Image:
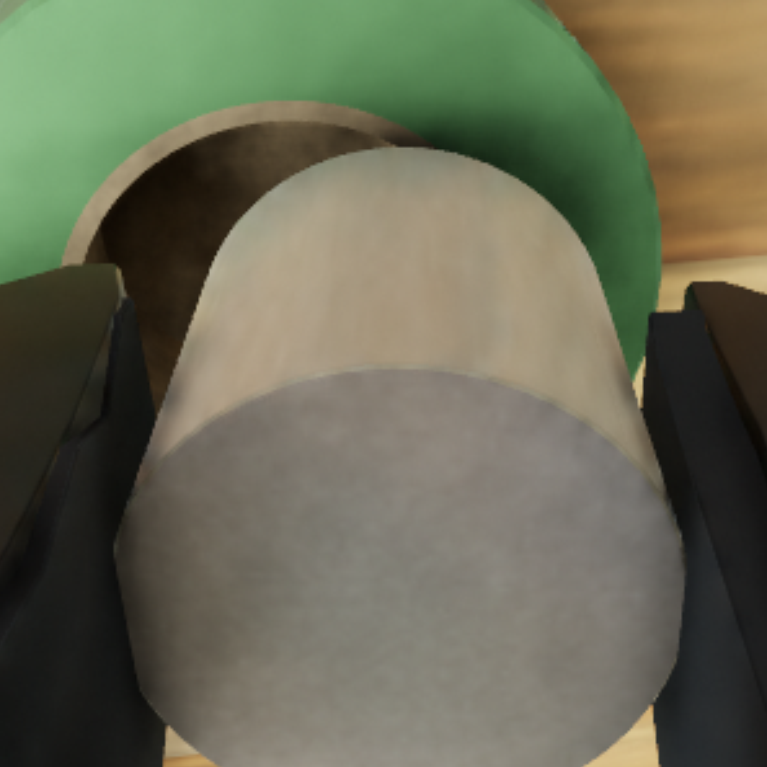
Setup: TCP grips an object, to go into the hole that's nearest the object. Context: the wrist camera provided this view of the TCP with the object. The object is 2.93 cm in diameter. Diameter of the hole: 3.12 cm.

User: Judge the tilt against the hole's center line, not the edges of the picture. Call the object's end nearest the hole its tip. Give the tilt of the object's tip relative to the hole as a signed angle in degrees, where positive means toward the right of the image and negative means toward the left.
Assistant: +7°

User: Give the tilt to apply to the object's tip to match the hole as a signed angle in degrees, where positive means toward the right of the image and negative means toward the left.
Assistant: -7°

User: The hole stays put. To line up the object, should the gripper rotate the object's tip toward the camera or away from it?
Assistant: Rotate the tip 4° toward the camera.

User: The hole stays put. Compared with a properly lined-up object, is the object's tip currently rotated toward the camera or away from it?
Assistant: The tip is rotated 4° away from the camera.

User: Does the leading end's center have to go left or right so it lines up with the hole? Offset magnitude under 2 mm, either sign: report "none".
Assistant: left

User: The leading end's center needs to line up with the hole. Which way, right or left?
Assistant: left
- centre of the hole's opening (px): [290, 318]
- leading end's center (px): [402, 339]
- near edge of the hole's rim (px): [251, 123]
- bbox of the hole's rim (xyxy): [78, 121, 494, 483]
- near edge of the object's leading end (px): [376, 146]
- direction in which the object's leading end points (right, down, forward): [0.01, -0.47, 0.88]
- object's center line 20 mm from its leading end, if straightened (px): [445, 513]
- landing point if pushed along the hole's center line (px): [394, 307]
